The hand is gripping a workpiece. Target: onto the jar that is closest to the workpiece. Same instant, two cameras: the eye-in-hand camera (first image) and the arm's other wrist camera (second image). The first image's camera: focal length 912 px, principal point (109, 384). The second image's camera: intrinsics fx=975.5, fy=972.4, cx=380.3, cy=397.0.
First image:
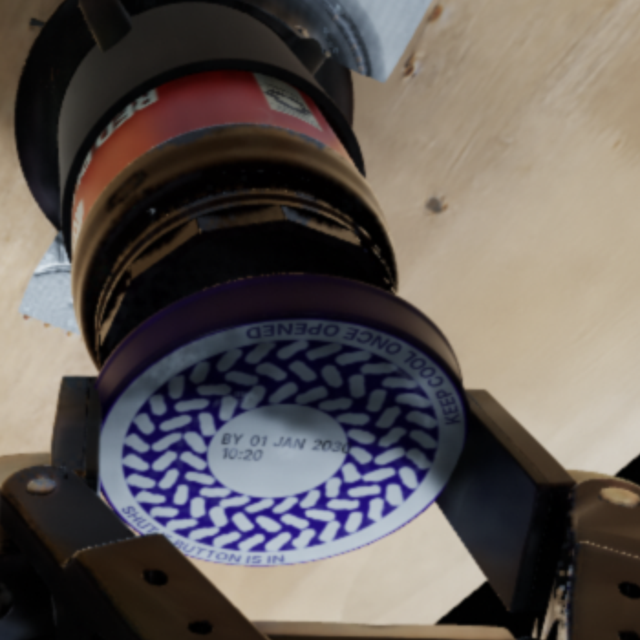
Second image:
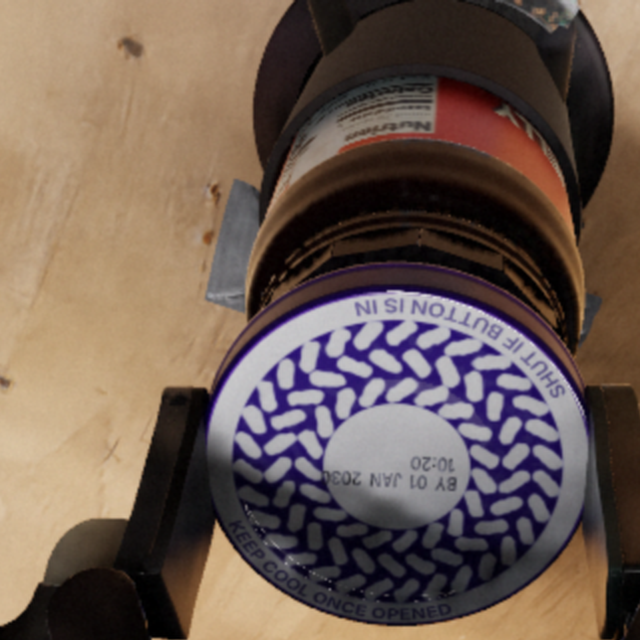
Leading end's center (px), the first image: (271, 419)
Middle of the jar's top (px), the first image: (252, 359)
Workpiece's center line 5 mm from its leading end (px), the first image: (274, 439)
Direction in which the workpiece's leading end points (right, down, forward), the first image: [0.01, -0.69, 0.72]
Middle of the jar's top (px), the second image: (406, 386)
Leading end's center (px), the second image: (397, 444)
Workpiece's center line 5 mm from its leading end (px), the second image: (397, 458)
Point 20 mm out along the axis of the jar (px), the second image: (400, 454)
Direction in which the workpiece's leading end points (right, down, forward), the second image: [0.04, -0.45, 0.89]
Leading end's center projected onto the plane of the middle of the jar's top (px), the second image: (403, 383)
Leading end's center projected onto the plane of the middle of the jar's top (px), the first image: (255, 362)

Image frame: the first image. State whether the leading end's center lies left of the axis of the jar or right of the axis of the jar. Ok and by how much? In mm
Right, 0.3 mm

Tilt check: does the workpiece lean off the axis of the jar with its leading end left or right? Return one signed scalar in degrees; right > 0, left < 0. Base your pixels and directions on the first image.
5

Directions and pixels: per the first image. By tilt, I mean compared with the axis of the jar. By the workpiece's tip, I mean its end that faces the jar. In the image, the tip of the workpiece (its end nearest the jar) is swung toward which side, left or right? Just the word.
right

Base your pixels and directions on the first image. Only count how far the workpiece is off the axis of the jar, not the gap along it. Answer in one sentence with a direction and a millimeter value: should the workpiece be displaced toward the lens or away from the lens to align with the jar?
It should be displaced 1.0 mm toward the lens.

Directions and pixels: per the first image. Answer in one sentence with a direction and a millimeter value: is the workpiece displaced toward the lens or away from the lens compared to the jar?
It is displaced 1.0 mm away from the lens.

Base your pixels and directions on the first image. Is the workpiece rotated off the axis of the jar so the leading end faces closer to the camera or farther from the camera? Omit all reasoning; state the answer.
Closer

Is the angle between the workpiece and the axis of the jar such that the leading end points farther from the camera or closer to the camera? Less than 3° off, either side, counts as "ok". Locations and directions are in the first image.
Closer
